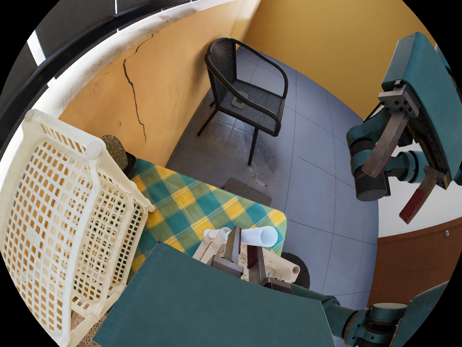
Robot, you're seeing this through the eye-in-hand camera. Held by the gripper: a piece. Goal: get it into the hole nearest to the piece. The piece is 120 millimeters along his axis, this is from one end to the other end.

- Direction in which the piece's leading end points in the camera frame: [-0.28, 0.34, 0.90]
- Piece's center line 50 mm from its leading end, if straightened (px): (240, 236)
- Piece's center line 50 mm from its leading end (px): (240, 236)
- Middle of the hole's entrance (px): (226, 233)
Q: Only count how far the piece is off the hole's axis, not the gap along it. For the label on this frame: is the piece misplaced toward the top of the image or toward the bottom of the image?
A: Bottom
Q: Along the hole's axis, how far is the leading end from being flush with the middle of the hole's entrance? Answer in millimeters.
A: Hard to tell from nearly end-on: about 3 to 31 mm. A look from the side would help.
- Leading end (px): (229, 236)
